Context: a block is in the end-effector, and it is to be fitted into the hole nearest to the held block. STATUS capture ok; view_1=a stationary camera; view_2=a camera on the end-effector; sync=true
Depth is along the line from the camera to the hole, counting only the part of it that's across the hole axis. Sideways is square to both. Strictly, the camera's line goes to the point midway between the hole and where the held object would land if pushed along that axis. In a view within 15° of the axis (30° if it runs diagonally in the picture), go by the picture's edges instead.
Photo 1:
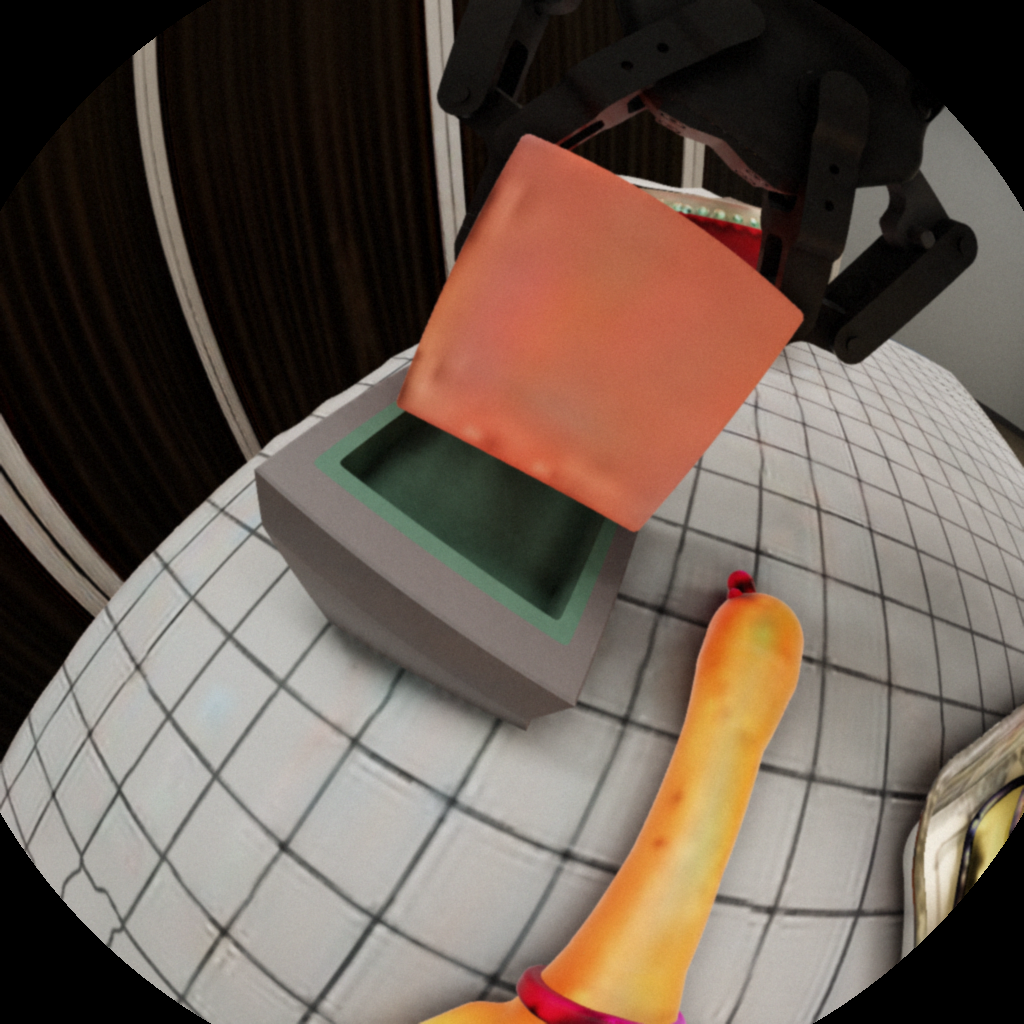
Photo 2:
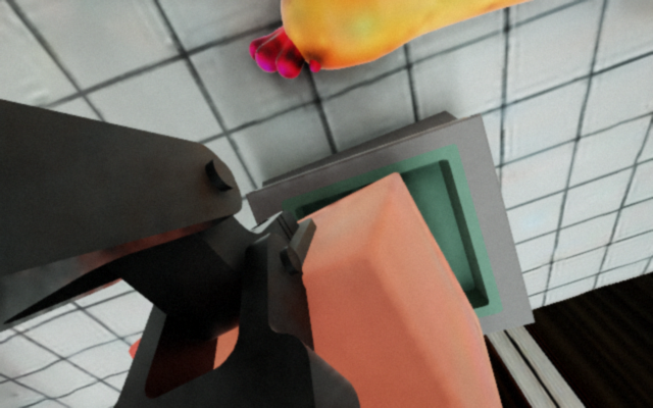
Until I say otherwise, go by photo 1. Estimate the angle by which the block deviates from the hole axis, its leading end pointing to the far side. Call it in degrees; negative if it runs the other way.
-14
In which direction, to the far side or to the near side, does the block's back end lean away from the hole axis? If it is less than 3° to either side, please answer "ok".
Far side
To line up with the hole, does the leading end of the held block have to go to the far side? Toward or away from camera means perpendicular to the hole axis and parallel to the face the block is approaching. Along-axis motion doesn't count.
No
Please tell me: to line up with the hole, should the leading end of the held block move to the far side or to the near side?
Near side
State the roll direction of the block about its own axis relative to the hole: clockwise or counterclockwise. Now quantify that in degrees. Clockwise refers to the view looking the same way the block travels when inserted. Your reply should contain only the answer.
11° counterclockwise
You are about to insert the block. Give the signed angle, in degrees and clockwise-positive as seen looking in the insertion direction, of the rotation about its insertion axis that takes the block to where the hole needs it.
+11°
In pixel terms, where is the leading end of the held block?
(535, 421)
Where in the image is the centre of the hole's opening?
(505, 467)
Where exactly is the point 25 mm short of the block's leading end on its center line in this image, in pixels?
(576, 354)
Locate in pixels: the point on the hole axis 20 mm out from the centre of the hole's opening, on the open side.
(534, 422)
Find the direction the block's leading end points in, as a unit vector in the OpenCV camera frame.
[-0.45, 0.70, 0.56]
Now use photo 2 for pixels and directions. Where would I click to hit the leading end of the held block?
(362, 277)
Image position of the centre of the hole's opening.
(392, 256)
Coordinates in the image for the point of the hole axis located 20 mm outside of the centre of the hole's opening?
(398, 275)
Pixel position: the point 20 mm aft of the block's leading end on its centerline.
(353, 305)
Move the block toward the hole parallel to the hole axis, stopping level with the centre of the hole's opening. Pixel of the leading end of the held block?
(362, 268)
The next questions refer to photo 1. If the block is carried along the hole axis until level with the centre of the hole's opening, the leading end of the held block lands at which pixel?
(522, 442)
